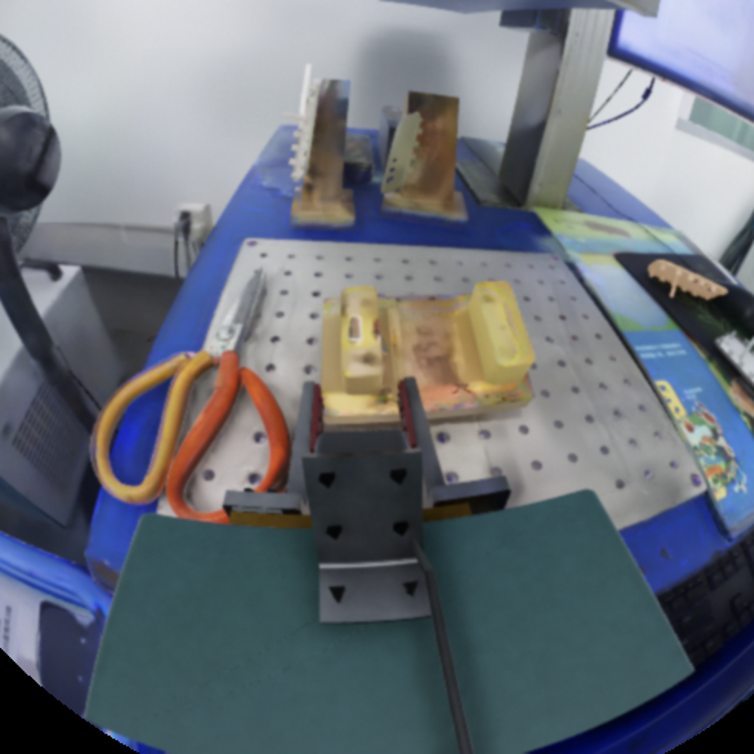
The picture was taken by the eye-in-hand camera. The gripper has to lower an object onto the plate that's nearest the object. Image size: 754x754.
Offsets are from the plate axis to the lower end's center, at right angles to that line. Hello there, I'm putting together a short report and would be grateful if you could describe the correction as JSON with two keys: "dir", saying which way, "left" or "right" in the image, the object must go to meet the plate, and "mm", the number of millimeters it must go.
{"dir": "right", "mm": 11}

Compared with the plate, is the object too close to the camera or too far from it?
Too close

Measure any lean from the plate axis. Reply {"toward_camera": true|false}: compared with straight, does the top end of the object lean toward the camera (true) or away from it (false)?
{"toward_camera": true}

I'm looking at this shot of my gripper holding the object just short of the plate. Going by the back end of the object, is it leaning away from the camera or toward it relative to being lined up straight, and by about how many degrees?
Toward the camera, 12°

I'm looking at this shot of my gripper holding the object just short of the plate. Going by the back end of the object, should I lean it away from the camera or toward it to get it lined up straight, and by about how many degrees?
Away from the camera, 12°
